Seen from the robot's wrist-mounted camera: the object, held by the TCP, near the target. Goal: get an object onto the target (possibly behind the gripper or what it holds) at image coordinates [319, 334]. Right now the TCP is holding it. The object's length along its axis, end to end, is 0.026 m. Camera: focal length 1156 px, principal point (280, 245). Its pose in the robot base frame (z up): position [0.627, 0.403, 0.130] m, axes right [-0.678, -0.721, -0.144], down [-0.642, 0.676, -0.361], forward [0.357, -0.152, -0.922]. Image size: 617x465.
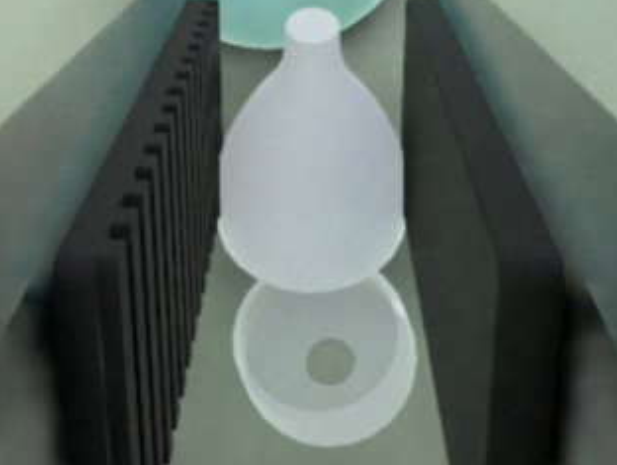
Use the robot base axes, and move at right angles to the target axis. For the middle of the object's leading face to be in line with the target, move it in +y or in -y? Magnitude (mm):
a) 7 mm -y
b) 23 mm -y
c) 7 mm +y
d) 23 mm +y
c

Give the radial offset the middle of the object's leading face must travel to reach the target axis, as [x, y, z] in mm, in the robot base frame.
[-7.1, 7.1, 0.0]

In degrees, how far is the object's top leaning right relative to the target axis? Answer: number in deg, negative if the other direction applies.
12

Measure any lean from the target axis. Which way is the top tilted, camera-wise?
Away from the camera.

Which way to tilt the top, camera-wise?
Toward the camera.

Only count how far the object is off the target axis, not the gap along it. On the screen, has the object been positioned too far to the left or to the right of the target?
It has been positioned too far to the right.

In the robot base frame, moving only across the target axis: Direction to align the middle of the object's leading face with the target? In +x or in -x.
-x

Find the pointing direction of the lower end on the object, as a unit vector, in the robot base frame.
[-0.12, 0.28, -0.95]

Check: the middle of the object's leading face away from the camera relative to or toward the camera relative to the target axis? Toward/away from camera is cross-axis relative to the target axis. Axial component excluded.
away
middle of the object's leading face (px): (311, 216)
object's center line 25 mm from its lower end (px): (313, 34)
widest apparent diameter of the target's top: 179 px
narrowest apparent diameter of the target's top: 169 px
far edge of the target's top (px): (292, 255)
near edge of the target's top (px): (347, 418)
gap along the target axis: 9 mm
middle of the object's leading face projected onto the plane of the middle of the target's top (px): (320, 247)
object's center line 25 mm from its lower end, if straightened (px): (275, 101)
